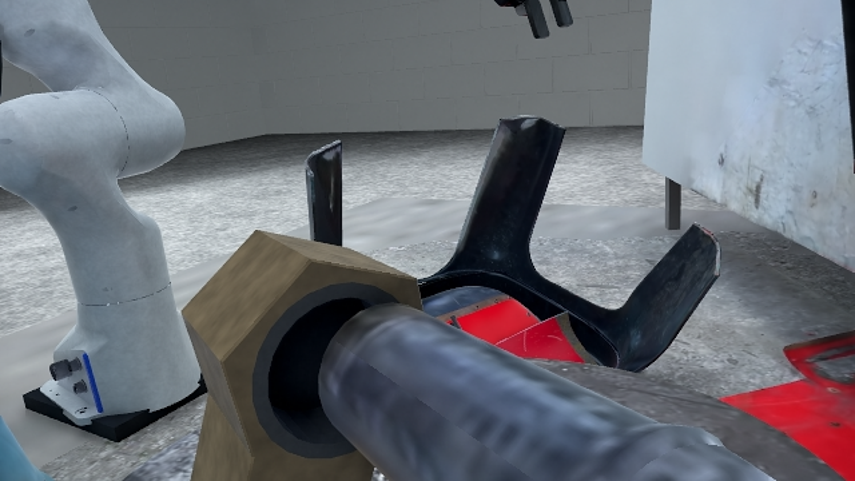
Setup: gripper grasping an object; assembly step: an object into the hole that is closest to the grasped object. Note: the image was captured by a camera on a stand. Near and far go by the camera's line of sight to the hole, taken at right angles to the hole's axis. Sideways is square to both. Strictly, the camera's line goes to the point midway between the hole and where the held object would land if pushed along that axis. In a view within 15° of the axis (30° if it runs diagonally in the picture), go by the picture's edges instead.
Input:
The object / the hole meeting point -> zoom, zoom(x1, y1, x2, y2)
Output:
zoom(220, 101, 600, 481)
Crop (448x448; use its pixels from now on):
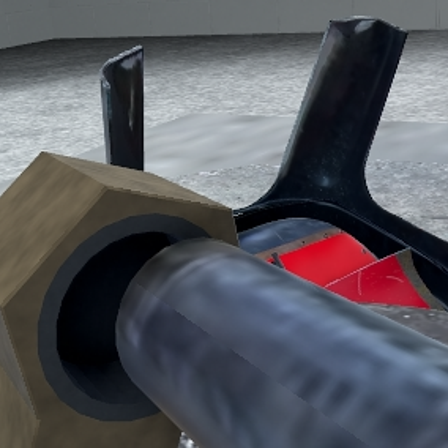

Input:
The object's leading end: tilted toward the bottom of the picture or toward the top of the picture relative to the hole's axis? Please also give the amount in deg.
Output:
Down, 1°

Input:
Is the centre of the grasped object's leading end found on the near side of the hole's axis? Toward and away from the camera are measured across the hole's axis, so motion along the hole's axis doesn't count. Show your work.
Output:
Leading end at (193, 319), hole at (142, 319)
Gap along the axis ≈ 1.2 mm
Pushed straight in, it lands at (190, 317)
Its miss has a component of 36.4 px to the far side
Scale that way ≈ 4.7 px/mm
Offset = 36.4 / 4.7 = 7.7 mm
Answer: No

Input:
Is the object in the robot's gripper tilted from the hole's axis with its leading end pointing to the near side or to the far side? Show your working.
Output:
Leading end at (193, 319)
30 mm back along its center line: (285, 382)
If it were straight, that would be at (288, 389)
The difference has a component of 6.4 px to the near side
At about 5.06 px/mm, that's 6.4 / 5.06 = 1.3 mm
Its back end leans asin(1.3 / 30) = 2° that way, so its leading end points to the far side
Answer: Far side
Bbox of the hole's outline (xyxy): [56, 231, 220, 404]
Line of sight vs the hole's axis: 33°
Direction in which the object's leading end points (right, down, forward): [-0.51, -0.14, 0.85]
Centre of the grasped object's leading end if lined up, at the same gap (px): (145, 321)
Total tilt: 3°
